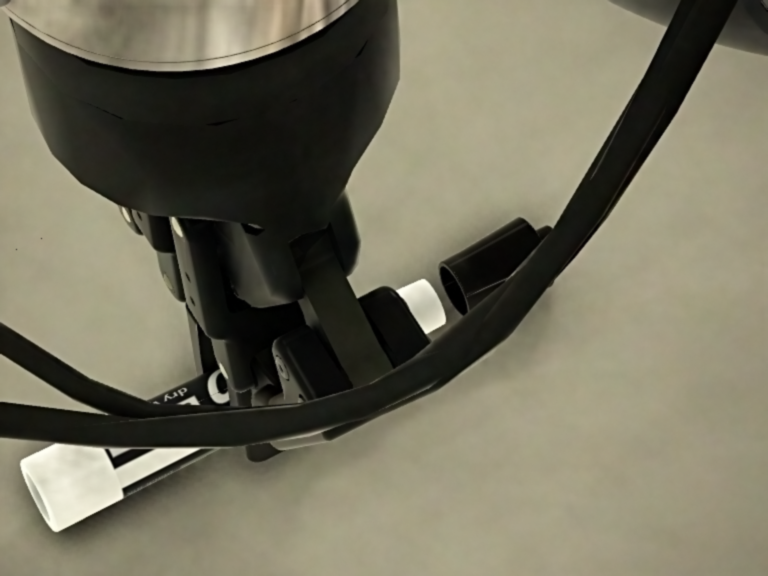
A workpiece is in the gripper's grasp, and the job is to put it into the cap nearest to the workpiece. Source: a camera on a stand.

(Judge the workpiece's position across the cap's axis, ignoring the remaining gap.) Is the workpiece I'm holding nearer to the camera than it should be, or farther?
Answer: It's nearer than it should be.
